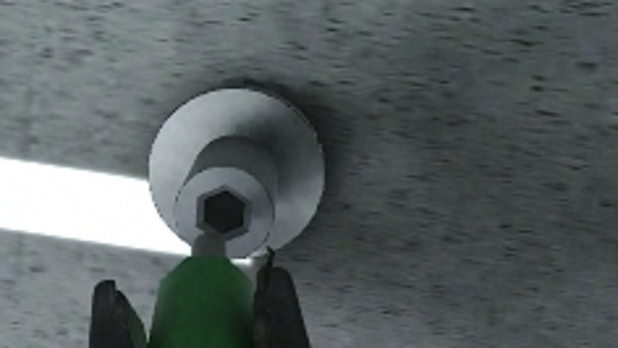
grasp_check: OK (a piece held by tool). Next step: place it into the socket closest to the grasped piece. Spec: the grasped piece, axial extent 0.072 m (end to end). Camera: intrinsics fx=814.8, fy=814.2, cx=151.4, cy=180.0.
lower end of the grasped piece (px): [209, 237]
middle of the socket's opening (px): [223, 214]
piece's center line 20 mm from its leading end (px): [207, 273]
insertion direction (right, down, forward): [0.17, -0.25, 0.95]
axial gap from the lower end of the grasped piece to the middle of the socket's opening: 11.3 mm
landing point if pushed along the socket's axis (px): [214, 221]
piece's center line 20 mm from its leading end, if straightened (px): [198, 272]
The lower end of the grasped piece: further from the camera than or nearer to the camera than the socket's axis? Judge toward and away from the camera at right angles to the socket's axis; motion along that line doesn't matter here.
further
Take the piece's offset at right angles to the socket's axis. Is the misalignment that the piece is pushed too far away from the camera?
Yes
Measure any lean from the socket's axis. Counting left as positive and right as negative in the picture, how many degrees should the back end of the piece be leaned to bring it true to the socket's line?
5°
